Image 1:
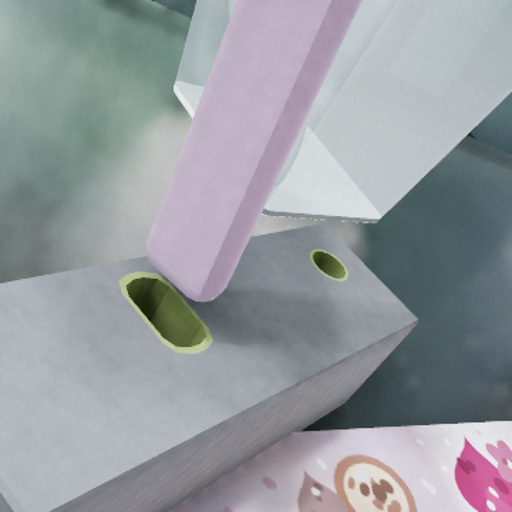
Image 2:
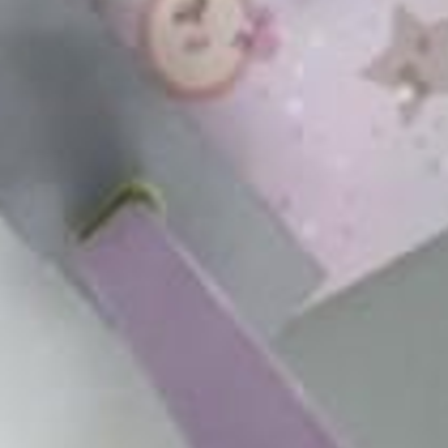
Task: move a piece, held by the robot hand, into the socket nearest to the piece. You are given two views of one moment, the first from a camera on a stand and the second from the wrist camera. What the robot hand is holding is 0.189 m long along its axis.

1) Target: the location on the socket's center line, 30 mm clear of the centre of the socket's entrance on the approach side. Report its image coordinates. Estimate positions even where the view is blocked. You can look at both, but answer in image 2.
[187, 275]
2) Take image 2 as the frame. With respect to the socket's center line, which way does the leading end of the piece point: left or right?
Right
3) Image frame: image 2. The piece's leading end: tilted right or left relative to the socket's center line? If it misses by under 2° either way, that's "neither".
Right
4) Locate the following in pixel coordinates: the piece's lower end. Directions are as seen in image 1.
[180, 280]
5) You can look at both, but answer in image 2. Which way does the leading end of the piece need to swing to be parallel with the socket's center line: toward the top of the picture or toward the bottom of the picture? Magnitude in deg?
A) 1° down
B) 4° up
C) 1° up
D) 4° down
D
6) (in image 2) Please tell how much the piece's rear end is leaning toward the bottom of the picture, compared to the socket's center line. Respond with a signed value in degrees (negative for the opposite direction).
+4
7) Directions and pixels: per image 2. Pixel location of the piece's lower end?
[113, 234]
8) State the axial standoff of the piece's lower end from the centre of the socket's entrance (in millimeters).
5 mm
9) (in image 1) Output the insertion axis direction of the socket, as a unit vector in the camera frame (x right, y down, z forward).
[-0.50, 0.65, 0.57]
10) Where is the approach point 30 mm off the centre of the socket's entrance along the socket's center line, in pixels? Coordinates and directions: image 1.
[248, 165]
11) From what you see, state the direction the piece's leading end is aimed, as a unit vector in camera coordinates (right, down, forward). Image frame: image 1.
[-0.43, 0.74, 0.51]
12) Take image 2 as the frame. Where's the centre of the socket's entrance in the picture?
[119, 227]
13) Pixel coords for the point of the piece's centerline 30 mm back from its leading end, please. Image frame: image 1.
[250, 110]
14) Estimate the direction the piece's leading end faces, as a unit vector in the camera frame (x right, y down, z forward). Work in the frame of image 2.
[-0.31, -0.11, 0.94]
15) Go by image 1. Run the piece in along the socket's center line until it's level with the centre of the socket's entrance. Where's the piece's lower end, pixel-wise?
[168, 300]
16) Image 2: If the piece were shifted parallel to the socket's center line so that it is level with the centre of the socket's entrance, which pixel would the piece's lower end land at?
[104, 227]
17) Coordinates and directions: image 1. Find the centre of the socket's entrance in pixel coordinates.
[166, 311]
